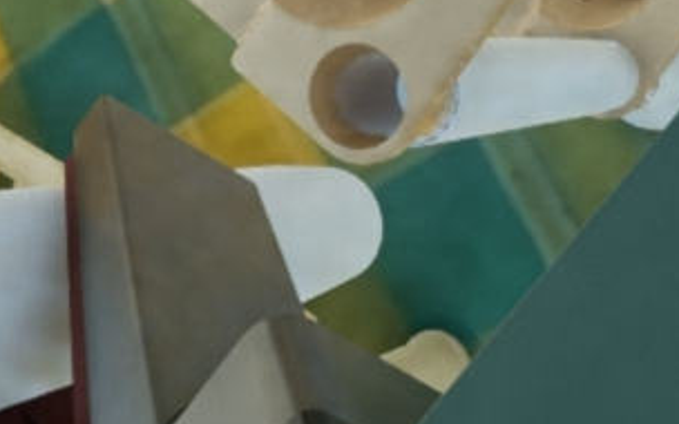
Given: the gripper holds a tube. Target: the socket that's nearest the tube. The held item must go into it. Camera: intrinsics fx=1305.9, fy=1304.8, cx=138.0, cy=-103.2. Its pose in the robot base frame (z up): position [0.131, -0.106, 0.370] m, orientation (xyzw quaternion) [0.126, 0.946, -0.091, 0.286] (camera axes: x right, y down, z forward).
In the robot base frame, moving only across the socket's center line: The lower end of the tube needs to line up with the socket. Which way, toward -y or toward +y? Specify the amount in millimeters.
-y, 17.5 mm

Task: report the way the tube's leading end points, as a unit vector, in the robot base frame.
[0.08, 0.01, -1.00]

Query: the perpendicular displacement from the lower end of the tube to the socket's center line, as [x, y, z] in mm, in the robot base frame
[1.8, -17.5, 0.0]

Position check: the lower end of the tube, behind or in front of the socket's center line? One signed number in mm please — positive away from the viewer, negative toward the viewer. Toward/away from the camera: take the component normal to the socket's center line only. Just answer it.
-2.8

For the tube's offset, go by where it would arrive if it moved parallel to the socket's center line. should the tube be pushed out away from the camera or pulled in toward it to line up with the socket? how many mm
pushed out away from the camera, 2.8 mm

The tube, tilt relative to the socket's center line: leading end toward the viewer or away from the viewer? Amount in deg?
away, 5°

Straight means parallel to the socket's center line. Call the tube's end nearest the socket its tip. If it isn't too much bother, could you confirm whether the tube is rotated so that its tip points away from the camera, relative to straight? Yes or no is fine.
Yes

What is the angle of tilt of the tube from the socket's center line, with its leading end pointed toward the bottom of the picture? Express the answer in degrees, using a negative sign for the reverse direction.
1

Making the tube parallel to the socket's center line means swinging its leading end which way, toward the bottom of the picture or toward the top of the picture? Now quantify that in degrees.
up, 1°

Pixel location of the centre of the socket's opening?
(356, 96)

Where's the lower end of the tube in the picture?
(330, 223)

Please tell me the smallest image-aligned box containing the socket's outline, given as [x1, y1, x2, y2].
[308, 43, 406, 150]

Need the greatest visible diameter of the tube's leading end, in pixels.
116 px

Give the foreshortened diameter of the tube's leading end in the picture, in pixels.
103 px

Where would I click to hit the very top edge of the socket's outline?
(347, 43)

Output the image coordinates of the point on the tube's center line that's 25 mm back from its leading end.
(252, 240)

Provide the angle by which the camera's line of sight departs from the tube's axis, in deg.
22°

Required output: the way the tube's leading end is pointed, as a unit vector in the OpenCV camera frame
[0.50, 0.13, 0.86]

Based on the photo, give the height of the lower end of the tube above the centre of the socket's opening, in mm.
21.5 mm

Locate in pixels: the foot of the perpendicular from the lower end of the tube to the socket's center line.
(291, 99)
